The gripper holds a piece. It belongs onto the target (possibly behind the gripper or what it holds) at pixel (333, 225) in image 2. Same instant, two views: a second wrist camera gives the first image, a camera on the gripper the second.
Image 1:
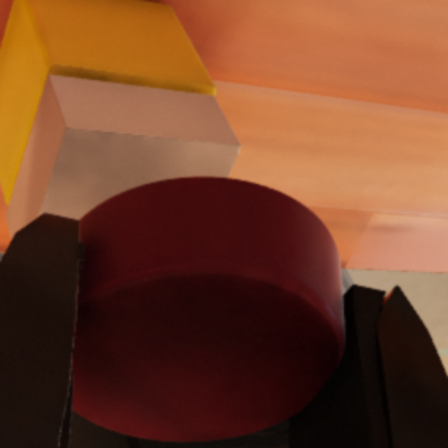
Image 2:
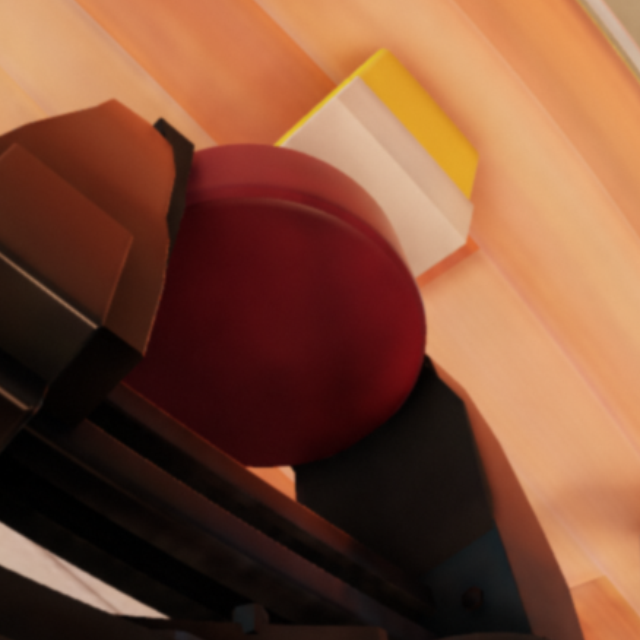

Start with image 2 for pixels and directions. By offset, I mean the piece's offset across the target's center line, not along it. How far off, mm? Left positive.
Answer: 6.2 mm

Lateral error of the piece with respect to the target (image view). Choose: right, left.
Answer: Left

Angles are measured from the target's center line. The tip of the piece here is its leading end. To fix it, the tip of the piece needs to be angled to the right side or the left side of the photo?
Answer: It needs to be angled to the right side.
